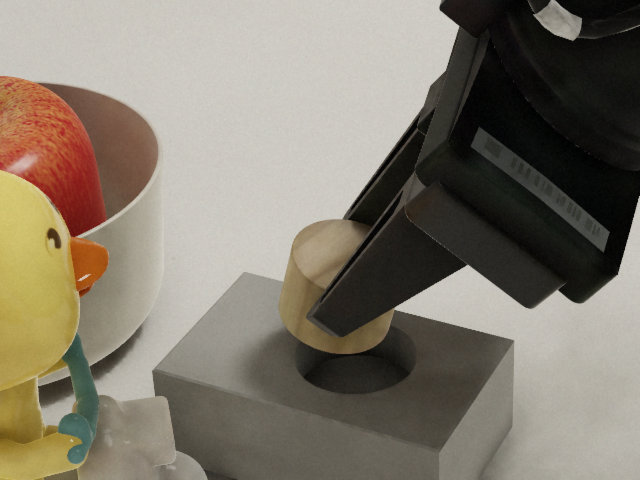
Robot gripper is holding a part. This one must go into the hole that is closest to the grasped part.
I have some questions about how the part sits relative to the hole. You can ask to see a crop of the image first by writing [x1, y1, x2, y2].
[210, 190, 470, 450]
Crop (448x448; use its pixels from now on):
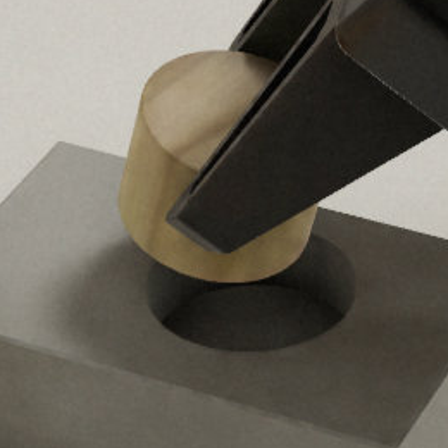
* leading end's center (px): (213, 214)
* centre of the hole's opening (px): (251, 285)
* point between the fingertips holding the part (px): (208, 163)
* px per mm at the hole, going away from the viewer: 3.7
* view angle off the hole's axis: 53.0°
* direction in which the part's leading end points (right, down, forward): [-0.19, 0.74, 0.64]
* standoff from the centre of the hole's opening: 11.9 mm
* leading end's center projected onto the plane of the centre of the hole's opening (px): (216, 273)
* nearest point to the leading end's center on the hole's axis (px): (248, 225)

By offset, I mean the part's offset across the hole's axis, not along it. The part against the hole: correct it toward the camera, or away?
toward the camera

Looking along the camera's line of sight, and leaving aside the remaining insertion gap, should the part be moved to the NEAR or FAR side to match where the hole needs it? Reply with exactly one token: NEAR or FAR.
NEAR

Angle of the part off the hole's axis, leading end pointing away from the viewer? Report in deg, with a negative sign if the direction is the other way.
+7.8

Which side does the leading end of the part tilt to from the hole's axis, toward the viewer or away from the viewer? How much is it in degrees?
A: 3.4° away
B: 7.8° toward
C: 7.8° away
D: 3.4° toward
C

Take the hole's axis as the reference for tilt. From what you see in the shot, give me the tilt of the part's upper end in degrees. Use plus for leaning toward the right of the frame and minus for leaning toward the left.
13.0°

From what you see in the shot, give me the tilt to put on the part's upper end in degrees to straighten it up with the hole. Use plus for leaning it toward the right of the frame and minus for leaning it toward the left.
-13.0°
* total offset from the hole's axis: 6.6 mm
